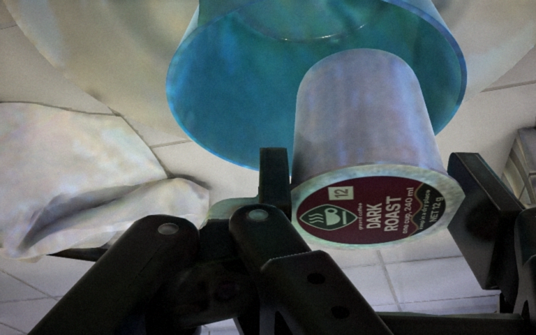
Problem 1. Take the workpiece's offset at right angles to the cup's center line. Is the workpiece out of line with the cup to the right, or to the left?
right
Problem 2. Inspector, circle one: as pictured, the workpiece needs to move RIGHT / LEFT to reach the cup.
Left
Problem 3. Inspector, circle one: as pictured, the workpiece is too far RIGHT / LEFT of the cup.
Right
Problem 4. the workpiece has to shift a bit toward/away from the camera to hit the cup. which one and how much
away, 9.1 mm
